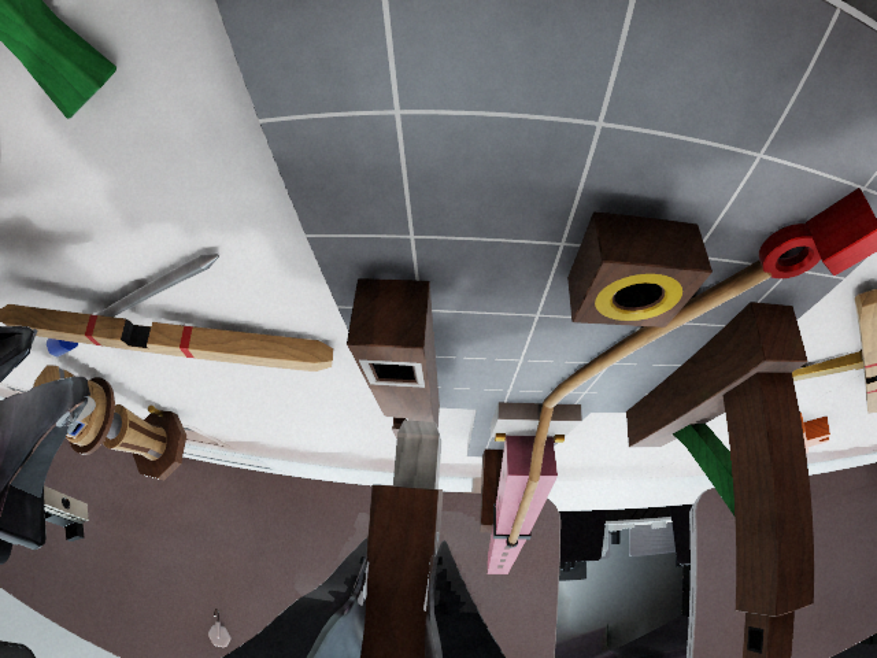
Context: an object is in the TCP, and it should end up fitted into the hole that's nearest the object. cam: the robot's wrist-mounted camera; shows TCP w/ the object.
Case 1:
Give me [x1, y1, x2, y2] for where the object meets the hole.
[220, 280, 560, 620]
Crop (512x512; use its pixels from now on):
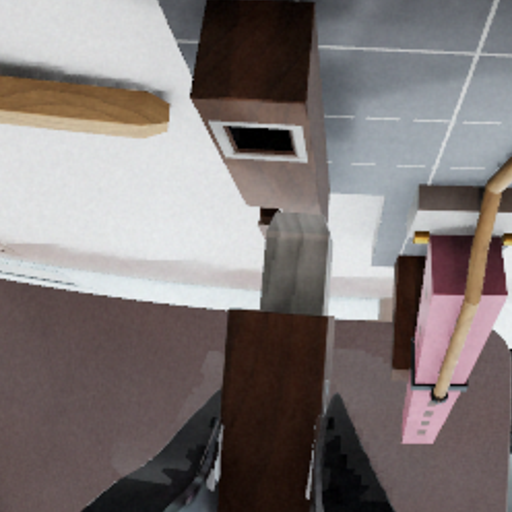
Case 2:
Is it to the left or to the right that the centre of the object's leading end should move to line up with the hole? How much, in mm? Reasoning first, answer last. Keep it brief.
Leading end at (302, 217), hole at (260, 142)
Gap along the axis ≈ 13.1 mm
Pushed straight in, it lands at (308, 143)
Its miss has a component of 47.8 px to the right
Scale that way ≈ 5.76 px/mm
Offset = 47.8 / 5.76 = 8.3 mm
=> left, 8.3 mm
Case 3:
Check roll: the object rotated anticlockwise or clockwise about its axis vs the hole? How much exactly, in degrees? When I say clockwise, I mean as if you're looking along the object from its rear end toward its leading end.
anticlockwise, 2°
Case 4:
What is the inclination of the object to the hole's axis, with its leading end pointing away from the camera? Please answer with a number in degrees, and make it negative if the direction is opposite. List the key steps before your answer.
If it were straight, the object would be seen about 76° from end-on
It's seen about 82° from end-on
Its rear end leans 82 - 76 = 6° further from the camera, so its leading end points nearer to the camera
=> -6
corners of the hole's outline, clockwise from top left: (222, 126), (290, 130), (295, 157), (234, 153)
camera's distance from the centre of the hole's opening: 11.6 cm
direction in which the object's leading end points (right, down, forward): [0.07, -0.93, 0.35]
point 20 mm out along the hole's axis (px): (249, 255)
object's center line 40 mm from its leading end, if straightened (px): (284, 460)
